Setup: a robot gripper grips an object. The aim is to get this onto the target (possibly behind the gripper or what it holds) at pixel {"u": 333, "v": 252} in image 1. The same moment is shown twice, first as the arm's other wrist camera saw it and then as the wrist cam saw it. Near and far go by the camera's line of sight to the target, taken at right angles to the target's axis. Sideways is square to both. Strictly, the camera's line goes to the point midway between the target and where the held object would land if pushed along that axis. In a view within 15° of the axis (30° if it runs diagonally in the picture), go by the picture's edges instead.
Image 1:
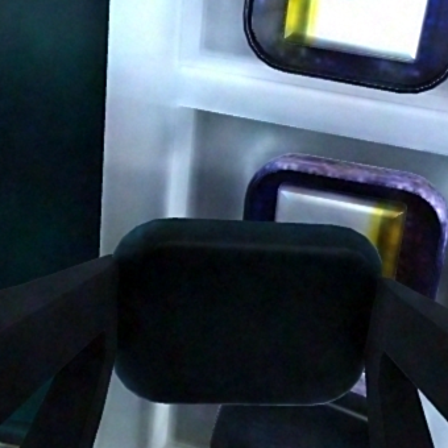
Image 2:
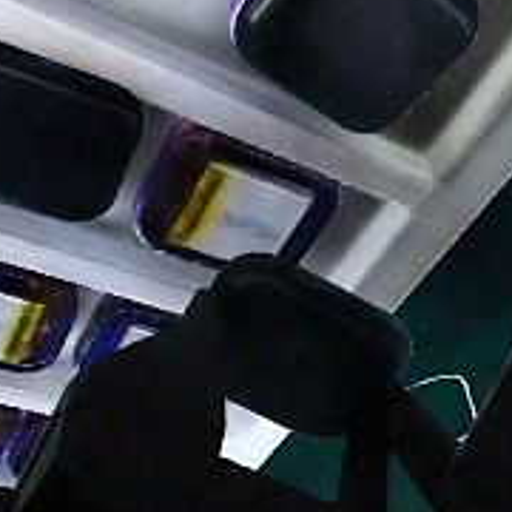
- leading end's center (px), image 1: (245, 315)
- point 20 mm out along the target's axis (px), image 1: (317, 292)
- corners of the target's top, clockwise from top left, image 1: (277, 185), (407, 209), (387, 317), (265, 292)
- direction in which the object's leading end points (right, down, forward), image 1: [-0.10, -0.42, 0.90]
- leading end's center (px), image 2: (292, 350)
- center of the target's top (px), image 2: (239, 221)
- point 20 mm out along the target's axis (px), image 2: (249, 275)
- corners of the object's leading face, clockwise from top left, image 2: (239, 234), (431, 333), (338, 450), (164, 367)
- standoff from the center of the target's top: 38 mm
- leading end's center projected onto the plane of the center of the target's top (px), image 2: (269, 240)
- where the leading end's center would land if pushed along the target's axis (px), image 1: (292, 234)
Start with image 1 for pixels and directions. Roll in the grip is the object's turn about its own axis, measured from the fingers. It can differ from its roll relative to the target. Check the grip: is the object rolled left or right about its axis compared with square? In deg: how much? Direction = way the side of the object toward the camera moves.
left, 0.8°
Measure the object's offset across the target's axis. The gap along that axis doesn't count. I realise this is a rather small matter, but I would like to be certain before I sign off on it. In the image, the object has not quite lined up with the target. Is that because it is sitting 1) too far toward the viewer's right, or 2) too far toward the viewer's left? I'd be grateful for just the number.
2
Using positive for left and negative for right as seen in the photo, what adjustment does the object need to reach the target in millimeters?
-10 mm
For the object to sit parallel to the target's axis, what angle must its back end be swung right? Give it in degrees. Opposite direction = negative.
-19.0
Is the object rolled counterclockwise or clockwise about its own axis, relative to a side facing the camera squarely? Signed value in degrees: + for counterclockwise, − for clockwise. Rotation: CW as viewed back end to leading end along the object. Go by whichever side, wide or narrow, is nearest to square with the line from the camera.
-5.8
